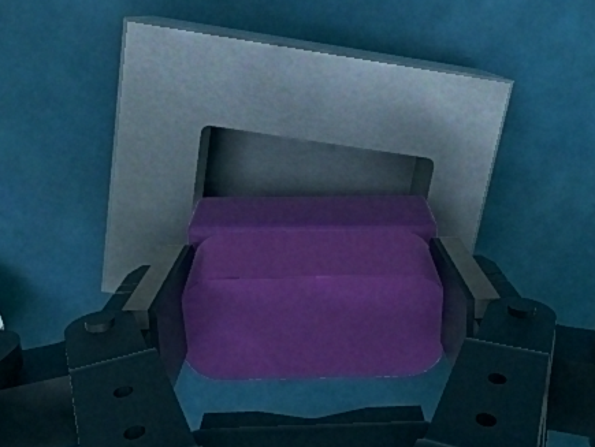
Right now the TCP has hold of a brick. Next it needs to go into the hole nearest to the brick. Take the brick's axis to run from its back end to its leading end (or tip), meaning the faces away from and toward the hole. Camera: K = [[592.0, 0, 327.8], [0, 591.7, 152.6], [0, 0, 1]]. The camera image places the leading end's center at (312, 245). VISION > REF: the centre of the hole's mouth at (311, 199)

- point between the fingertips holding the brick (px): (313, 279)
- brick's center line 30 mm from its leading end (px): (314, 307)
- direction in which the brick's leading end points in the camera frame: [-0.04, -0.37, 0.93]
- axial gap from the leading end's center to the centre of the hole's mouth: 3 mm
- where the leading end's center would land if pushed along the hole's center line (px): (312, 241)
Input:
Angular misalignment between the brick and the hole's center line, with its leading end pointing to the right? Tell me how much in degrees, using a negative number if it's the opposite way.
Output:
1.3
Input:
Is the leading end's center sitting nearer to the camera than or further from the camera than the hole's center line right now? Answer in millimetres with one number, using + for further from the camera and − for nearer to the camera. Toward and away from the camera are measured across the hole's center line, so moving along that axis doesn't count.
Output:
13
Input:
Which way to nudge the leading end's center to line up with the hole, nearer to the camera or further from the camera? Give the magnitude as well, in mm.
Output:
nearer, 13 mm
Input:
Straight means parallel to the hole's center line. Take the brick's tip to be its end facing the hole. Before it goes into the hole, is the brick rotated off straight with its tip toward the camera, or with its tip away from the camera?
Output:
It's rotated with its tip toward the camera.
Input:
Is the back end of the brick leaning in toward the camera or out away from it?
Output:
away
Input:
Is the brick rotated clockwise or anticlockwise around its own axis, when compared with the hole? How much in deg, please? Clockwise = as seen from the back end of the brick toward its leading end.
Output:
anticlockwise, 9.3 degrees
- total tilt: 7.8 degrees
